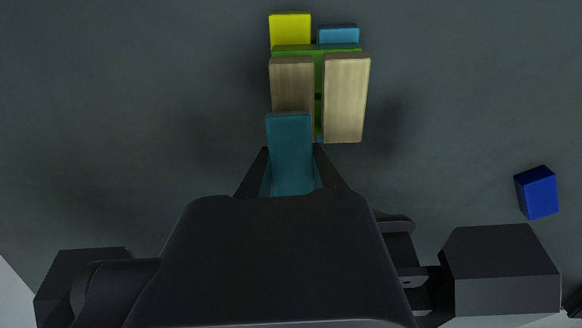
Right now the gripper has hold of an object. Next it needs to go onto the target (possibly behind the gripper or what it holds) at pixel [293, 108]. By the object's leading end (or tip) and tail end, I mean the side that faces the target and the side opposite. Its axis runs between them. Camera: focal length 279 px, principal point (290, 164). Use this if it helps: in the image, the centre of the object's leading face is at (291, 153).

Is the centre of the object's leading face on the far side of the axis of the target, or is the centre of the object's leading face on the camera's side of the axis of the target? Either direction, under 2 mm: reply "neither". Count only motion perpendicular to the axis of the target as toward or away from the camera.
far side

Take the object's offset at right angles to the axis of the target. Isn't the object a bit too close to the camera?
No

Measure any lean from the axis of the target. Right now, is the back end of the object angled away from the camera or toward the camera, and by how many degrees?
Toward the camera, 16 degrees

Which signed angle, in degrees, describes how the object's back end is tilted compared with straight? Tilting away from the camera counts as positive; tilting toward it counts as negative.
-16°

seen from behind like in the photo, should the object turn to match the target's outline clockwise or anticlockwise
clockwise
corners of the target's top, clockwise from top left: (267, 64), (314, 62), (314, 146), (275, 147)
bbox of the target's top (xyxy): [267, 62, 314, 147]
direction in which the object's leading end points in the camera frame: [0.01, -0.36, 0.93]
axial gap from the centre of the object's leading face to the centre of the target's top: 9.4 mm
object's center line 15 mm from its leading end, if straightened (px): (291, 167)
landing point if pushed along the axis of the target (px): (291, 145)
